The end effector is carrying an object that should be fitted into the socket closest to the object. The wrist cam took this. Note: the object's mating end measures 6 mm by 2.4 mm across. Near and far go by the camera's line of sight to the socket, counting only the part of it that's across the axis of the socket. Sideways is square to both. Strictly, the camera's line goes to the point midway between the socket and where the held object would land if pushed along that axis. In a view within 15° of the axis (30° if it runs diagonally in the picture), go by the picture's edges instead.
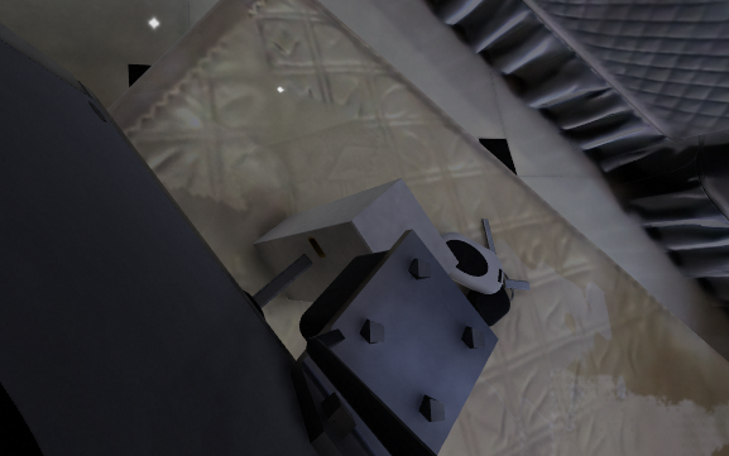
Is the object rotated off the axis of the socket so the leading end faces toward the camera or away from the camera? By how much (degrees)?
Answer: toward, 4.8°
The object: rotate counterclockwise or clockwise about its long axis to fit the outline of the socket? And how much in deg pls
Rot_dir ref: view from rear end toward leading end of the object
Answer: Can't tell exactly from this view: probably between 40.0° clockwise and 3.0° counterclockwise. A closer look or another angle would help.
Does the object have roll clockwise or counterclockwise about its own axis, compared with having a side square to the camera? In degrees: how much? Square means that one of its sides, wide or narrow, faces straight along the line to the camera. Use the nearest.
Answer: Can't tell exactly from this view: probably between 27.0° clockwise and 15.0° counterclockwise. I'd look again from closer, or from another side.
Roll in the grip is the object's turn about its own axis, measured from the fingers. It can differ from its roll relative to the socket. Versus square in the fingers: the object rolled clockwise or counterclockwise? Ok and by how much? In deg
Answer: Unclear from this view: probably between 8.0° clockwise and 34.0° counterclockwise. A closer look or another angle would help.
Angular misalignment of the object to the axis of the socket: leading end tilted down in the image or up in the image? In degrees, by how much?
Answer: up, 0.1°
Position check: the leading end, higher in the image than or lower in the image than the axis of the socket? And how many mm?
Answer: lower, 1.5 mm
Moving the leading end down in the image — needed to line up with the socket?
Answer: no
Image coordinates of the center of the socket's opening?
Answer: (316, 247)
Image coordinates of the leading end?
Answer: (308, 258)
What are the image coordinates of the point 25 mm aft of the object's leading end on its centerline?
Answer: (265, 295)
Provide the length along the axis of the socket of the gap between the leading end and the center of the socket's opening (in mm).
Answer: 5.0 mm
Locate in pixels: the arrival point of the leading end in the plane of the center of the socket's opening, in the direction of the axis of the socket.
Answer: (316, 252)
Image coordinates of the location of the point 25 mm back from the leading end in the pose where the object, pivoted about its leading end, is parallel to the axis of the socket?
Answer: (266, 294)
